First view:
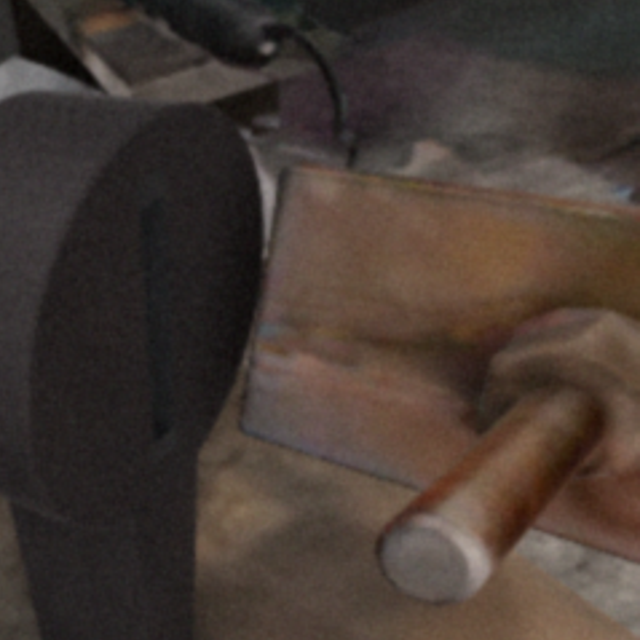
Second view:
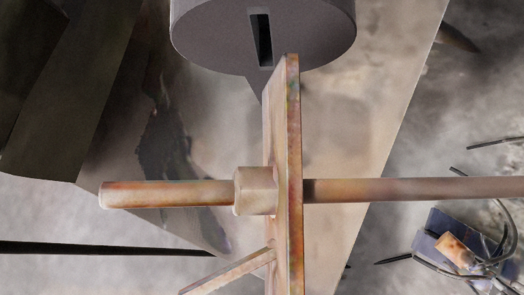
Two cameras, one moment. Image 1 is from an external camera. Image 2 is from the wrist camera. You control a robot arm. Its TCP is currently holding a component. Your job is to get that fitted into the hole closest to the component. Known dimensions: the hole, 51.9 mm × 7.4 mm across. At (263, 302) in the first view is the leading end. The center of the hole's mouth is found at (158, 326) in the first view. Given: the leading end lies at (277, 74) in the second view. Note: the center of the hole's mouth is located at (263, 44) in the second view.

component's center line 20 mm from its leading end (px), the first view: (381, 330)
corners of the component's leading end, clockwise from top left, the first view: (277, 165), (293, 159), (251, 423), (236, 433)
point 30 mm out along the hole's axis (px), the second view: (264, 107)
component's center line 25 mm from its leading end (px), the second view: (279, 131)
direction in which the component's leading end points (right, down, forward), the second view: [-0.02, -0.99, 0.15]
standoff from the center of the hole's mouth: 17.1 mm
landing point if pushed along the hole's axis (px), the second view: (276, 37)
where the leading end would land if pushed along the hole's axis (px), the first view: (175, 284)
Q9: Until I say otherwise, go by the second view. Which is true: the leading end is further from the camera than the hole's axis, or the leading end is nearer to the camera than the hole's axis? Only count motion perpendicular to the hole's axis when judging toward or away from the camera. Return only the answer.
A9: nearer
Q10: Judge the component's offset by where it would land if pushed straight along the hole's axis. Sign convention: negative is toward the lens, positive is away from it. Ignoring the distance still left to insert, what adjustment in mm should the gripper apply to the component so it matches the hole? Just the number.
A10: 6.1
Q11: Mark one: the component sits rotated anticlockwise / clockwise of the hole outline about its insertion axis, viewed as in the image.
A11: clockwise
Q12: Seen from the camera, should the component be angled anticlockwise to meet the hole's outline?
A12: Yes
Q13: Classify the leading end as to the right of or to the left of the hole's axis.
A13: right
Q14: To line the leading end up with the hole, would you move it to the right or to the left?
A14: left
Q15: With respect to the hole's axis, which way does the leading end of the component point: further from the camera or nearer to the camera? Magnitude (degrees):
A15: 2° nearer
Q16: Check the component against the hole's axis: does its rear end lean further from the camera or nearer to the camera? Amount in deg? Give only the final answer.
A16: 2° further
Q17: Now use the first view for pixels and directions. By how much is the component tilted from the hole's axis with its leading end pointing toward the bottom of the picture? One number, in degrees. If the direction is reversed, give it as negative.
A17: -1
